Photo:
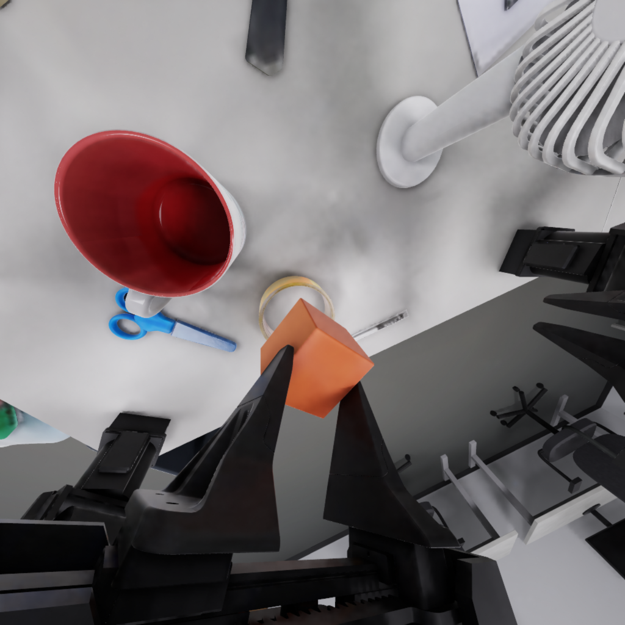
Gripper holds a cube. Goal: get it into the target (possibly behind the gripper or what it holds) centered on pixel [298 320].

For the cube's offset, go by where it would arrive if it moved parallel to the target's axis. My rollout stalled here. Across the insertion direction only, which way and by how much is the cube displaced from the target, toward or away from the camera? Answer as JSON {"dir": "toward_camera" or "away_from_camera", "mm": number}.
{"dir": "toward_camera", "mm": 16.1}

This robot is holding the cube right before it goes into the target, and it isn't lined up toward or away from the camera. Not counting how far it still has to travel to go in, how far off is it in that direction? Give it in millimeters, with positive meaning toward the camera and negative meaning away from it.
+16.1 mm

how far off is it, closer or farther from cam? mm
closer, 16.1 mm
